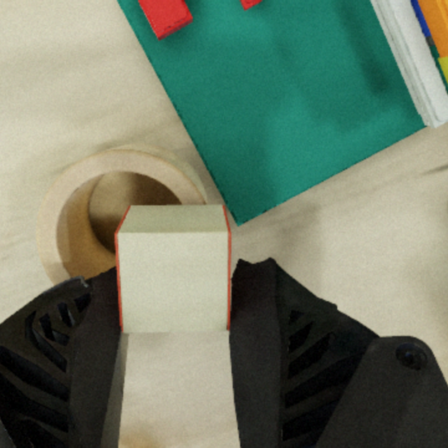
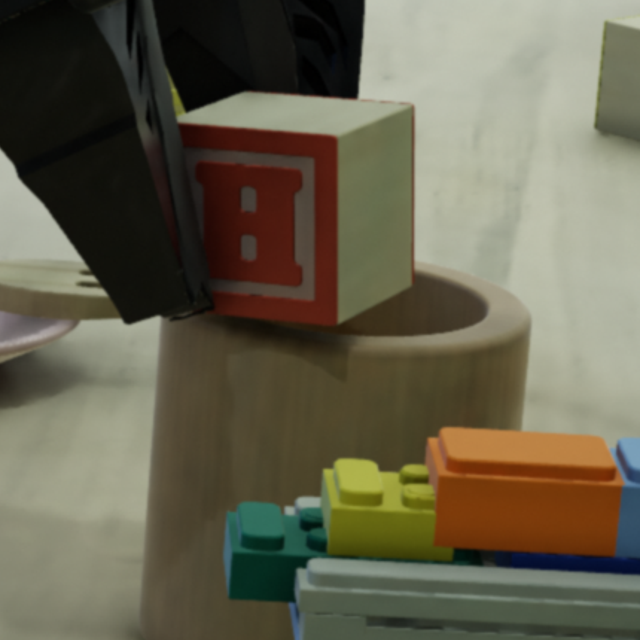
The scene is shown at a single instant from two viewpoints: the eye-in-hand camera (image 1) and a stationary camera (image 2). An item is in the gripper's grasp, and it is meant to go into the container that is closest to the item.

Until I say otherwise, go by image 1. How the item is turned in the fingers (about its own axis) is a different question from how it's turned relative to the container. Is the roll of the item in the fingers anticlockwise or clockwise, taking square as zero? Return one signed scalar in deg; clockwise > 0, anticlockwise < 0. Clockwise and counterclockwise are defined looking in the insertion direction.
1

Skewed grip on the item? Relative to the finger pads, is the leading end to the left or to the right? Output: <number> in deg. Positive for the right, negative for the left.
1

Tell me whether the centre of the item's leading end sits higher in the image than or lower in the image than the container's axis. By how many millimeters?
2.4 mm lower

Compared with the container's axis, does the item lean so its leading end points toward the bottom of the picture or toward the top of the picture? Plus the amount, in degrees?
5° up

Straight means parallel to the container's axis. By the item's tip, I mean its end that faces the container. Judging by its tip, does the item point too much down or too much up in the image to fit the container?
up
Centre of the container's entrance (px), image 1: (124, 239)
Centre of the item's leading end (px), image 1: (177, 247)
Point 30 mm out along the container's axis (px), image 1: (109, 265)
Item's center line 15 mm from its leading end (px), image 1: (176, 265)
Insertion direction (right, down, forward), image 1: [-0.04, -0.20, 0.98]
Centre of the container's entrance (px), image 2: (348, 295)
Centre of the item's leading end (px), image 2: (289, 297)
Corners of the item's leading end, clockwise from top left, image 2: (162, 309), (246, 269), (414, 286), (336, 326)
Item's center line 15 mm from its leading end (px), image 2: (289, 201)
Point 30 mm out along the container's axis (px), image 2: (363, 110)
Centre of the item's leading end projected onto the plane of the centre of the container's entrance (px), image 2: (288, 316)
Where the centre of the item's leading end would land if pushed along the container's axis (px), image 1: (177, 245)

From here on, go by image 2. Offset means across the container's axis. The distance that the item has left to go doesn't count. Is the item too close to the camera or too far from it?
Too close

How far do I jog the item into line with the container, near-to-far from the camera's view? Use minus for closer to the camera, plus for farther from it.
+15.0 mm
